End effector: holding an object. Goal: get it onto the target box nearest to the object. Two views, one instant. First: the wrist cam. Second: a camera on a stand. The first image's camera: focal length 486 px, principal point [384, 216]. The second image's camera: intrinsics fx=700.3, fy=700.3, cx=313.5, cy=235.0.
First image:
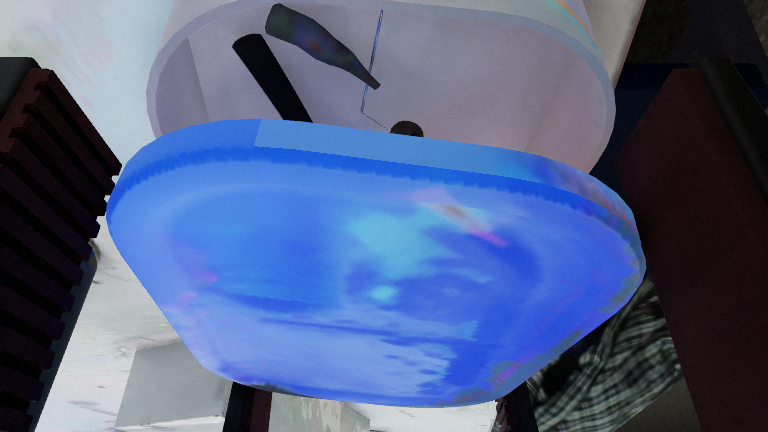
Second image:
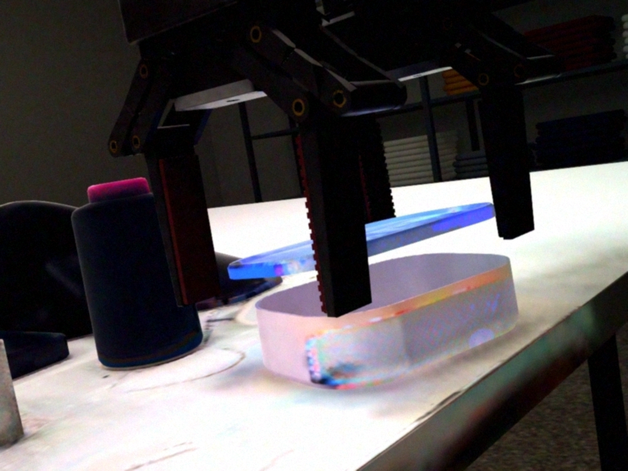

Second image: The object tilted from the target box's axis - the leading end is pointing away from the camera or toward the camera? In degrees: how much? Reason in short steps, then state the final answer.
If it were straight, the object would be seen about 82° from end-on
It's seen about 85° from end-on
Its tail end leans 85 - 82 = 3° away from the camera, so its leading end points toward the camera
So: toward, 3°

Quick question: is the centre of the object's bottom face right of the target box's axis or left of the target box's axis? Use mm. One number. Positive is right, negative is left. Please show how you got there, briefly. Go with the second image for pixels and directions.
Leading end at [364, 245], target box at [383, 280]
Gap along the axis ≈ 20.4 mm
Pushed straight on, it lands at [370, 284]
Its miss has a component of 13.3 px left
Scale that way ≈ 1.95 px/mm
Offset = 13.3 / 1.95 = 6.8 mm
So: -6.8

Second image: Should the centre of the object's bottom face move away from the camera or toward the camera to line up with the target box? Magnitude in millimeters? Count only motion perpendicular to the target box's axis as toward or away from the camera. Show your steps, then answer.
The second image: leading end at [364, 245], target box at [383, 280]
The first image: leading end at [365, 316], target box at [370, 230]
Let g be the gap along the axis, d the offset away from the second image's camera, and s the offset to the right in the second image
s ≈ -6.8 mm
In the second image it looks 19.0 mm out along the axis: 0.98 g + 0.19 d = 19.0
In the first image it looks -1.1 mm across the axis (right is positive): -0.72 d + 0.69 s = -1.1
Solving: g = 20.4 mm, d = -5.0 mm
So: away, 5.0 mm
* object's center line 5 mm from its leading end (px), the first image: [363, 335]
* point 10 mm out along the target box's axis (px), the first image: [370, 264]
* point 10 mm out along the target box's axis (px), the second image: [380, 261]
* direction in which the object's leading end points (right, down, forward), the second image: [0.22, 0.97, 0.06]
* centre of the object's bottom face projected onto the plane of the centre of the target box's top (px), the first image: [366, 246]

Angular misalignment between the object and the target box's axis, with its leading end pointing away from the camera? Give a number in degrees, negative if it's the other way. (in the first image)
-1

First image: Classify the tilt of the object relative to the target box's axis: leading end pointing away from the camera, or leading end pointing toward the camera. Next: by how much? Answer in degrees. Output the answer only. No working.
toward, 1°

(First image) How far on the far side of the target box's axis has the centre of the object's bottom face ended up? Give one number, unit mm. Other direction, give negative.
8.4
